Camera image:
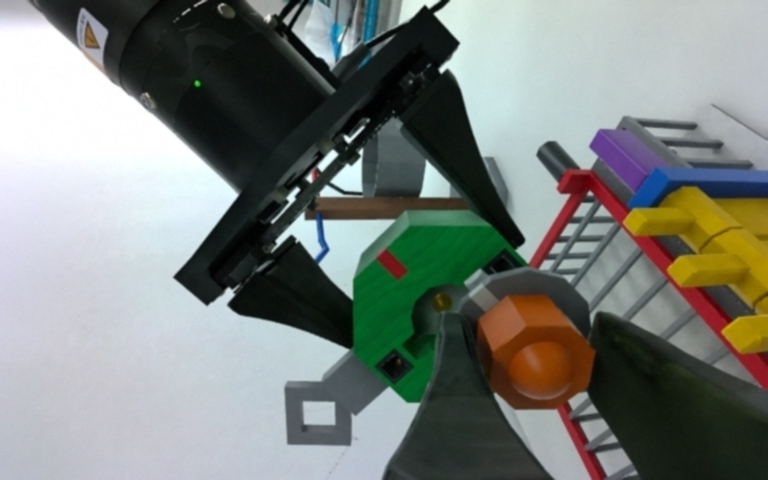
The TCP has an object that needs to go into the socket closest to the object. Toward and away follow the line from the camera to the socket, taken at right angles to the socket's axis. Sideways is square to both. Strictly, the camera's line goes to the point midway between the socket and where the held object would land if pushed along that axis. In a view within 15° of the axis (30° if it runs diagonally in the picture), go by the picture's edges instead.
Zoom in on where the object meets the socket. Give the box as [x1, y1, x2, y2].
[350, 110, 720, 480]
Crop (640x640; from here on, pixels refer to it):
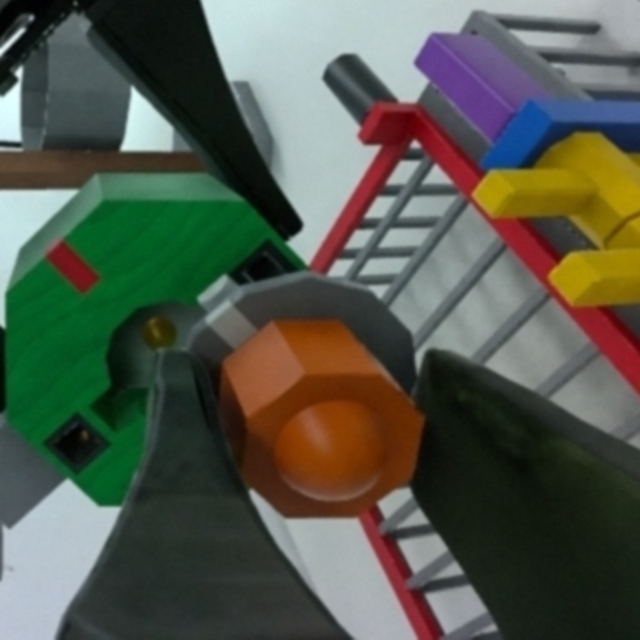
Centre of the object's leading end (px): [270, 342]
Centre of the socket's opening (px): [168, 361]
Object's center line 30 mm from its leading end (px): [326, 441]
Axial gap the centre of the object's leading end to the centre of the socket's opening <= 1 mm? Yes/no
No
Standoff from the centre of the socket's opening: 0.70 cm
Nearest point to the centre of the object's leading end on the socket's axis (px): [173, 375]
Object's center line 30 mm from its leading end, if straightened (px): [325, 414]
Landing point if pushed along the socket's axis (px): [260, 329]
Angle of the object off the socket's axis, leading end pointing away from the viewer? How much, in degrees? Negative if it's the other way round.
-8
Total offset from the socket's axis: 1.93 cm
